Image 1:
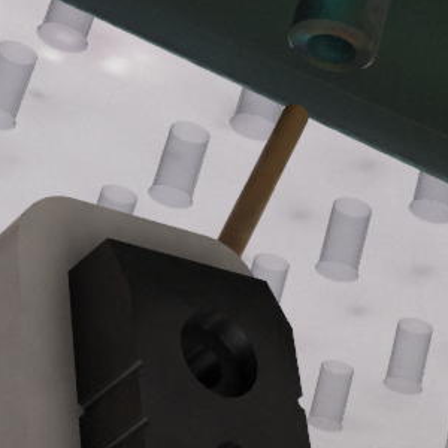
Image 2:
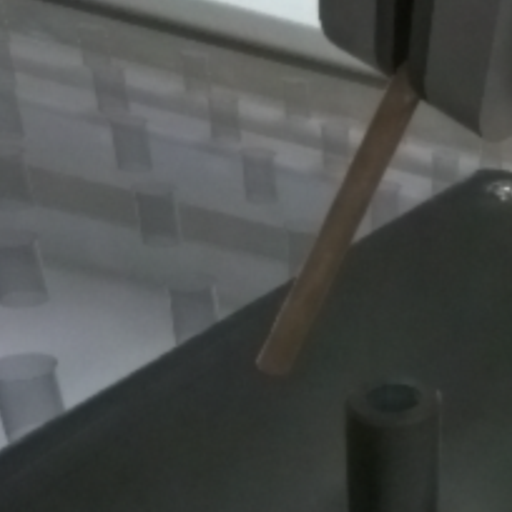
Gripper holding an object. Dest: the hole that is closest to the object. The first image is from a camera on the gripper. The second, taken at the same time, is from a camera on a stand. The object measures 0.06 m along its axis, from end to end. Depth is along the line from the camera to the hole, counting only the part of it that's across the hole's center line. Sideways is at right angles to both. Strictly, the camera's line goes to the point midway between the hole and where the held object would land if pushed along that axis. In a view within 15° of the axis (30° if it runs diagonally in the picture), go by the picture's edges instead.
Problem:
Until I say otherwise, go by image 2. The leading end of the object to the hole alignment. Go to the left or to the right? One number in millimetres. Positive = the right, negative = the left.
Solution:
9
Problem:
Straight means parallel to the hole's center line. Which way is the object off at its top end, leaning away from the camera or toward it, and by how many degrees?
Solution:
Away from the camera, 3°
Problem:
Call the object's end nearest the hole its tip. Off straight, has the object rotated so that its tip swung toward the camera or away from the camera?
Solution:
Toward the camera
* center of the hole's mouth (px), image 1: [331, 49]
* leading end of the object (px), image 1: [296, 113]
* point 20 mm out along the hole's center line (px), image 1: [277, 248]
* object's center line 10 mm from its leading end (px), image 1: [264, 177]
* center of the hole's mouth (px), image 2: [394, 397]
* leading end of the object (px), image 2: [271, 368]
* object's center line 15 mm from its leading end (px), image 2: [341, 224]
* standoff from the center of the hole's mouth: 2 mm
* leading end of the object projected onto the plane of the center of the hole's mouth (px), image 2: [273, 383]
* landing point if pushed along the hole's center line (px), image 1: [300, 99]
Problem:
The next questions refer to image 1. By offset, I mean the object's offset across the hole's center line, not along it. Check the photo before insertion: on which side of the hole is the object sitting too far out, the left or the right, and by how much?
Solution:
The left, 1 mm
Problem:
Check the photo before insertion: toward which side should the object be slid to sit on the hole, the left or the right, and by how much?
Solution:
The right, 1 mm
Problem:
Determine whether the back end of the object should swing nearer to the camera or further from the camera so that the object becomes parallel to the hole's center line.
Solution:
further
